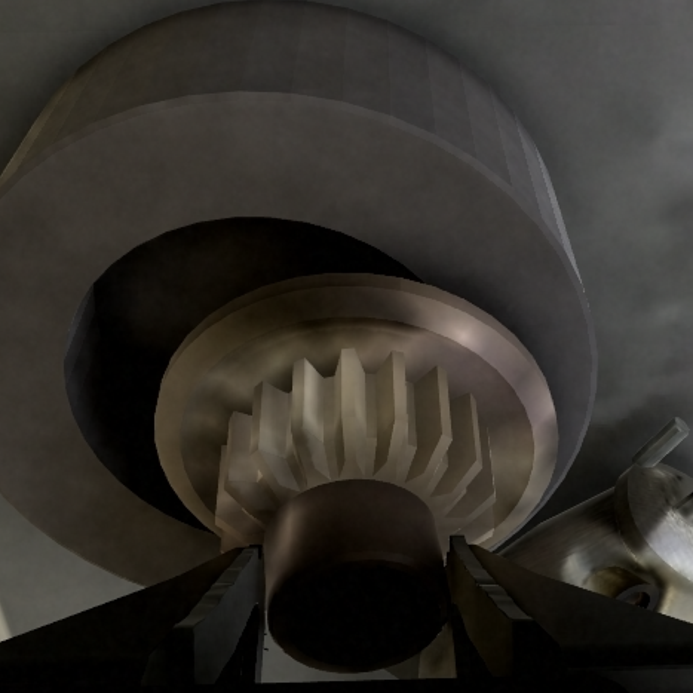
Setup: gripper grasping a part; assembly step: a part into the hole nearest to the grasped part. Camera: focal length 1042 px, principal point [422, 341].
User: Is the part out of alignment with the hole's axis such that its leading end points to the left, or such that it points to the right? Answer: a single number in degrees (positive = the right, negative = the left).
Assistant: -0.3
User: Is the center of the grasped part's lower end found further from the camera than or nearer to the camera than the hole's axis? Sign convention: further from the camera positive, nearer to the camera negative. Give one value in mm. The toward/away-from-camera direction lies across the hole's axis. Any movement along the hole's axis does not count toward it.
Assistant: 3.6
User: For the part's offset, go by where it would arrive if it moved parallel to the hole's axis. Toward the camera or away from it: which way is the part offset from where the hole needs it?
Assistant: Away
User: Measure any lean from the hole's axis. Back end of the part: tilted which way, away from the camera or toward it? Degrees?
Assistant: Away from the camera, 3.5°
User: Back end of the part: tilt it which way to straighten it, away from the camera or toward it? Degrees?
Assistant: Toward the camera, 3.5°
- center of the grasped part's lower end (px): [359, 430]
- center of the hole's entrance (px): [275, 400]
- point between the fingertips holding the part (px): [355, 573]
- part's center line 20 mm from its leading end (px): [358, 504]
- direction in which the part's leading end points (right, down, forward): [-0.04, -0.63, 0.77]
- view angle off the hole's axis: 39.3 deg
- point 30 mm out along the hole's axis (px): [262, 506]
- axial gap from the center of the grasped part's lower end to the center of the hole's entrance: 3.5 mm
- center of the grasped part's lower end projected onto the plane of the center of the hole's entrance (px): [359, 418]
